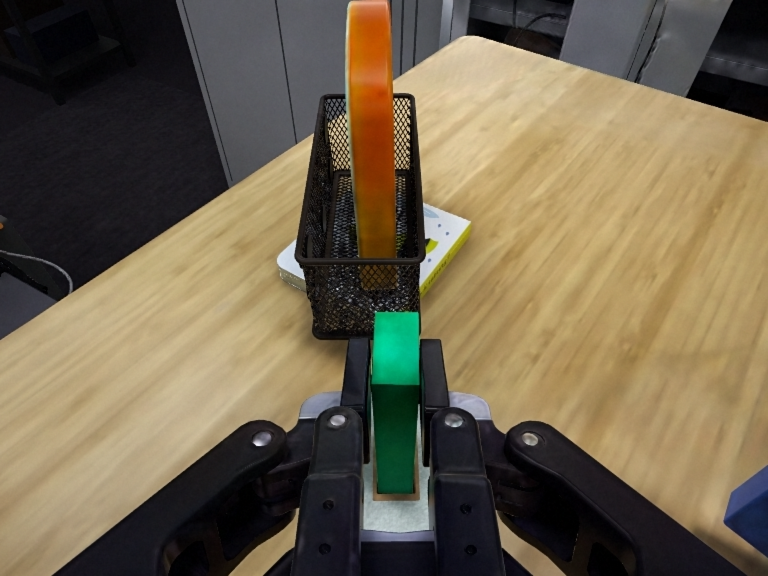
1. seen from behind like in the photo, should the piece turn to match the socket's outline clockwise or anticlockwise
anticlockwise
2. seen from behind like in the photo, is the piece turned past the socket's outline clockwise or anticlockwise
clockwise
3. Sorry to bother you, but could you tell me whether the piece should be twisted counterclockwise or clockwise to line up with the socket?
Counterclockwise
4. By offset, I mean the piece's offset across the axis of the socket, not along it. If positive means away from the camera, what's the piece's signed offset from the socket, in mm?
-1.7 mm
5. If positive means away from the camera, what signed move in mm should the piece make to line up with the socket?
+1.7 mm
